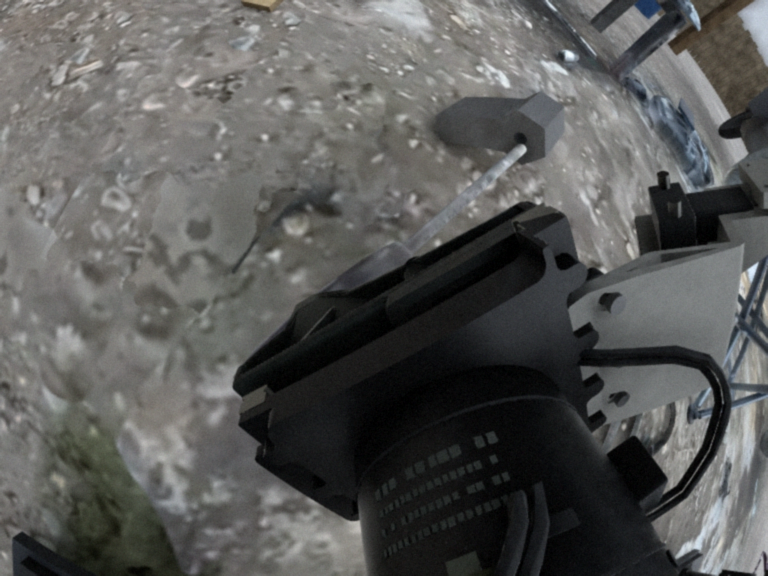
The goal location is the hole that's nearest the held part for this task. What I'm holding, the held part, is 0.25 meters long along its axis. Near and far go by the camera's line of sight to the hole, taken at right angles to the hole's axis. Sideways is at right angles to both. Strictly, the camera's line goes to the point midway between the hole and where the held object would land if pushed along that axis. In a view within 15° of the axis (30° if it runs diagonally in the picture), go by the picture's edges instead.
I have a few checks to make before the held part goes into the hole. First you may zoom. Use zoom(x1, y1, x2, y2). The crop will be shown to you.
zoom(470, 100, 570, 200)
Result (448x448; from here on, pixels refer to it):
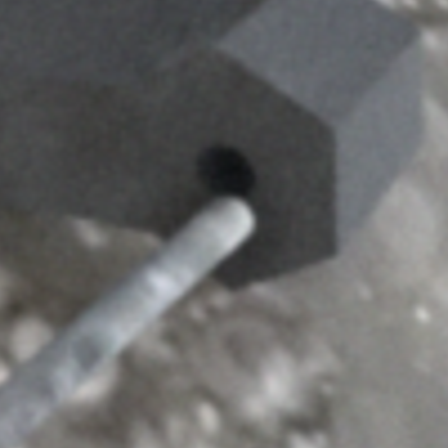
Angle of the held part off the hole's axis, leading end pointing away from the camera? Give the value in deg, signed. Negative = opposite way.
-6
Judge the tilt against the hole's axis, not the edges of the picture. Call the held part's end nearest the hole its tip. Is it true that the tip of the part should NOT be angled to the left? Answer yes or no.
no
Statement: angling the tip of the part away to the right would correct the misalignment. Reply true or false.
false
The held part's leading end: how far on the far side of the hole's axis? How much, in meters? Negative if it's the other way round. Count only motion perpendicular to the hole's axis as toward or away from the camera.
0.0030
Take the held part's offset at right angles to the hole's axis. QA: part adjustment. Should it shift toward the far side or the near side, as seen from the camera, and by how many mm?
Near side, 3.0 mm
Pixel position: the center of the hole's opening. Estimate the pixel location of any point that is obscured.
[224, 173]
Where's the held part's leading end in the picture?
[232, 217]
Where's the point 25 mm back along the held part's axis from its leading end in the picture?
[161, 277]
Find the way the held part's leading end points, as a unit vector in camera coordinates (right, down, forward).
[0.70, -0.64, 0.32]
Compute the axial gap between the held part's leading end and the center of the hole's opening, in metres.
0.0043
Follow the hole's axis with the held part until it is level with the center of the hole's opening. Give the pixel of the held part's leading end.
[241, 207]
